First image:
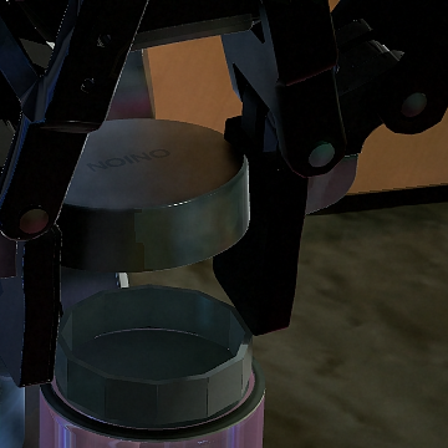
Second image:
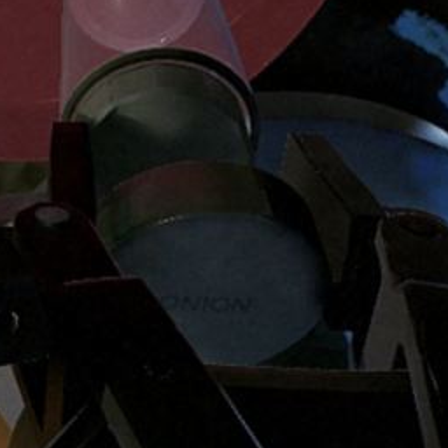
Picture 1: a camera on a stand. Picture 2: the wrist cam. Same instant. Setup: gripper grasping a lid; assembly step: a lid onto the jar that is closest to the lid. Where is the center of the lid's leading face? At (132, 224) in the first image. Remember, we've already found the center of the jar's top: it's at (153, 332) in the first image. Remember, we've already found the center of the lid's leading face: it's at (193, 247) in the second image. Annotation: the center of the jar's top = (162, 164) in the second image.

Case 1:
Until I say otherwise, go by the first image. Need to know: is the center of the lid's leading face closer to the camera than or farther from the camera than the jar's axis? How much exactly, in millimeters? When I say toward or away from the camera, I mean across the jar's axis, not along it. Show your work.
The first image: leading end at (132, 224), jar at (153, 332)
The second image: leading end at (193, 247), jar at (162, 164)
Let g be the gap along the axis, d the offset away from the first image's camera, and s the offset to the right in the first image
s ≈ -4.3 mm
In the first image it looks 20.1 mm out along the axis: 0.86 g + 0.5 d = 20.1
In the second image it looks 3.3 mm across the axis (right is positive): -0.61 d - 0.79 s = 3.3
Solving: g = 23.3 mm, d = 0.2 mm
Answer: Farther, 0.2 mm
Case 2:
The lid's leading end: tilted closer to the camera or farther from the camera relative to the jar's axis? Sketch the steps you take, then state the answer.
If it were straight, the lid would be seen about 62° from end-on
It's seen about 66° from end-on
Its tail end leans 66 - 62 = 4° farther from the camera, so its leading end points closer to the camera
Answer: Closer
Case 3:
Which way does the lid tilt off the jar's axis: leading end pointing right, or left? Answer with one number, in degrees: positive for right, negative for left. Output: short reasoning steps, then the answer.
Leading end at (132, 224)
10 mm back along its center line: (130, 174)
If it were straight, that would be at (133, 176)
The difference has a component of 3.4 px left
At about 5.43 px/mm, that's 3.4 / 5.43 = 0.6 mm
Its tail end leans asin(0.6 / 10) = 3° that way, so its leading end points right
Answer: 3
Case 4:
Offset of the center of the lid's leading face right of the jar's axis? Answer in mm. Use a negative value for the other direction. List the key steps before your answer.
Leading end at (132, 224), jar at (153, 332)
Gap along the axis ≈ 23.1 mm
Pushed straight on, it lands at (130, 332)
Its miss has a component of 22.8 px left
Scale that way ≈ 5.29 px/mm
Offset = 22.8 / 5.29 = 4.3 mm
Answer: -4.3
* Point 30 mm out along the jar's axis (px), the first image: (156, 192)
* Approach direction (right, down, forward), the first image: [-0.02, 0.88, 0.47]
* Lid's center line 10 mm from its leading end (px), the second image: (201, 290)
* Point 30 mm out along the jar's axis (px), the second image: (177, 265)
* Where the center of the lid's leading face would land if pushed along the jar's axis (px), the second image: (180, 172)
